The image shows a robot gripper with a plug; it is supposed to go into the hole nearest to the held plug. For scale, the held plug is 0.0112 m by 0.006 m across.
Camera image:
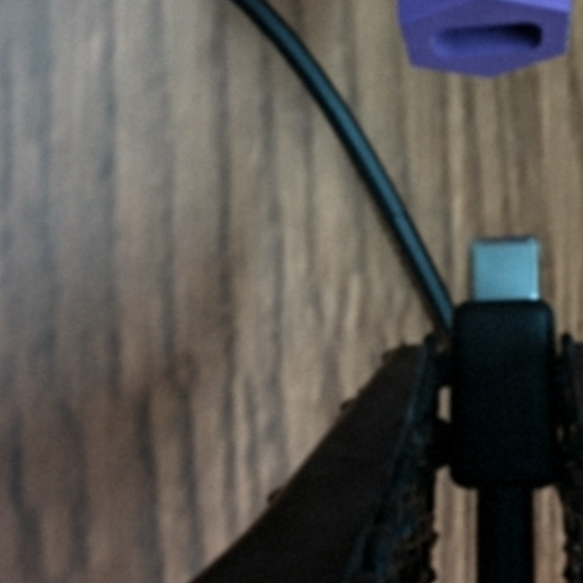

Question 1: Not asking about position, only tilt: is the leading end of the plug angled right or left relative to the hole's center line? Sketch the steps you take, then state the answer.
Leading end at (503, 236)
30 mm back along its center line: (505, 533)
If it were straight, that would be at (528, 532)
The difference has a component of 22.9 px left
At about 10.09 px/mm, that's 22.9 / 10.09 = 2.3 mm
Its tail end leans asin(2.3 / 30) = 4° that way, so its leading end points right
Final answer: Right

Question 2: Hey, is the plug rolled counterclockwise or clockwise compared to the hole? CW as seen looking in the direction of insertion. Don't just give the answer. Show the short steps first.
Across its leading end, its midline runs from (467, 238) to (540, 234)
Matched to the hole, that would run from (466, 236) to (540, 235)
So it's rolled about 10° counterclockwise
Final answer: Counterclockwise

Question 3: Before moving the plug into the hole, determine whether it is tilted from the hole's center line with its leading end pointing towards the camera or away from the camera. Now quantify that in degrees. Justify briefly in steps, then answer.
Leading end at (503, 236)
30 mm back along its center line: (505, 533)
If it were straight, that would be at (528, 532)
The difference has a component of 0.4 px away from the camera
At about 0.71 px/mm, that's 0.4 / 0.71 = 0.6 mm
Its tail end leans asin(0.6 / 30) = 1° that way, so its leading end points towards the camera
Final answer: Towards, 1 deg

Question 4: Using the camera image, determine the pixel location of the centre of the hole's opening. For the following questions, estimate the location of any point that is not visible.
(487, 40)

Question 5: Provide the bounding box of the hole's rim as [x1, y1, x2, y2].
[431, 22, 542, 57]

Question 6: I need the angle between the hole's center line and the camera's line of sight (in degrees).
64 deg

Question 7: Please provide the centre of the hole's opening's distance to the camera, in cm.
10.8 cm

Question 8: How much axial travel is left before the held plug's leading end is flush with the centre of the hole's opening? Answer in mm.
23.8 mm

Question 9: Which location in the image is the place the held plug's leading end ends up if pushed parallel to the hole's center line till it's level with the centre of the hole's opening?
(487, 42)
